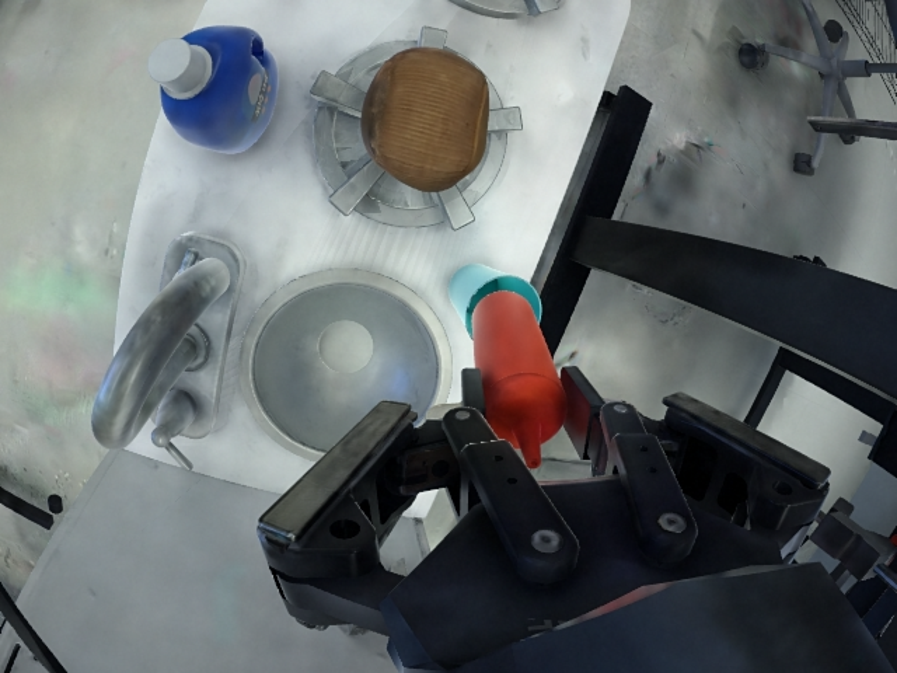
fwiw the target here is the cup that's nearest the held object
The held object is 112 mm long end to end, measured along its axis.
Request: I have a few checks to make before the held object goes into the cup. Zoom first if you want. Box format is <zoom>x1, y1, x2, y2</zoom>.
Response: <zoom>450, 130, 810, 490</zoom>
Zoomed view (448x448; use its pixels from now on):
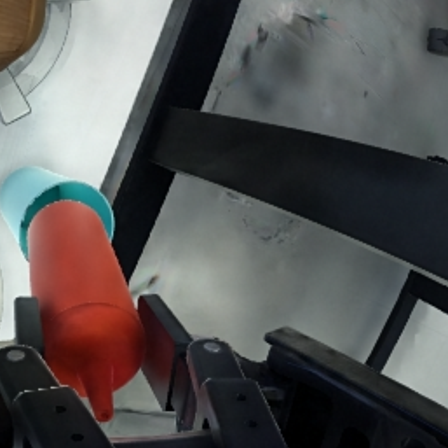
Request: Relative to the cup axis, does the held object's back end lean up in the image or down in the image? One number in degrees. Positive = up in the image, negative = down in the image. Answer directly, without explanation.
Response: -7.0
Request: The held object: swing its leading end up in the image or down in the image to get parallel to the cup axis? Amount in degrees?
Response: 7.0° down
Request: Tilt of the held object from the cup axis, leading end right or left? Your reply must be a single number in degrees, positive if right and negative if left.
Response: 13.9
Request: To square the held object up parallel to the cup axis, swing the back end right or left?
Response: right
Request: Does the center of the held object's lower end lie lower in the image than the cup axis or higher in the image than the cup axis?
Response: higher
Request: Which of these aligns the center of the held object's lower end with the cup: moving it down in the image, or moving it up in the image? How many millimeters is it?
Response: 4.3 mm down
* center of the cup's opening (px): (68, 230)
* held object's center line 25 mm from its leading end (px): (71, 261)
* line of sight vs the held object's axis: 25.6°
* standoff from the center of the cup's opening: 18.5 mm
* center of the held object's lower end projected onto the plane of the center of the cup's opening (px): (52, 223)
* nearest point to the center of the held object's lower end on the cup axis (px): (82, 243)
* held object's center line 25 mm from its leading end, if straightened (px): (86, 254)
